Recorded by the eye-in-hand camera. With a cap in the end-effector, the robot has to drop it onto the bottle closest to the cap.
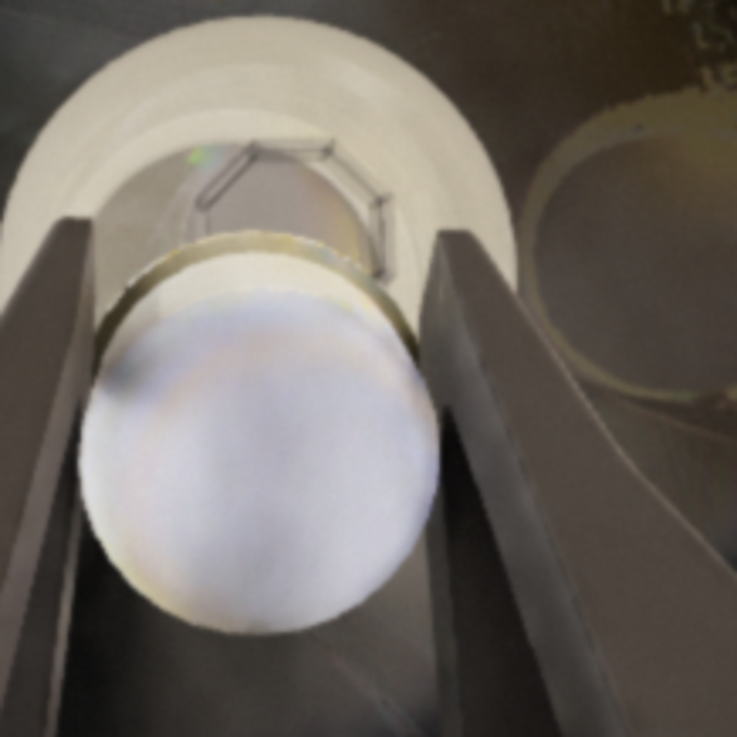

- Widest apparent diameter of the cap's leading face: 351 px
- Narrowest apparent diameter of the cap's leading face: 342 px

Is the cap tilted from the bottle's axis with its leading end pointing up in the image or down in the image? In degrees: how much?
Up, 12°

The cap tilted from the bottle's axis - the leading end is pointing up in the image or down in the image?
Up

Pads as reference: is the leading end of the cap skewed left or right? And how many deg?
0°

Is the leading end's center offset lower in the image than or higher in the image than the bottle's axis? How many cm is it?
Lower, 1.81 cm

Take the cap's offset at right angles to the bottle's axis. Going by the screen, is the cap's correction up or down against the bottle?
The correction is up on the screen.
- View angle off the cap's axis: 15°
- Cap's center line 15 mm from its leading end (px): (260, 452)
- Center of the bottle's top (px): (296, 236)
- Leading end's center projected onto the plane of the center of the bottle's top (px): (240, 392)
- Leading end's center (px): (254, 405)
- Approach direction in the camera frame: [-0.07, 0.18, 0.98]
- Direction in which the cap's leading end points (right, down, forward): [-0.06, -0.04, 1.00]
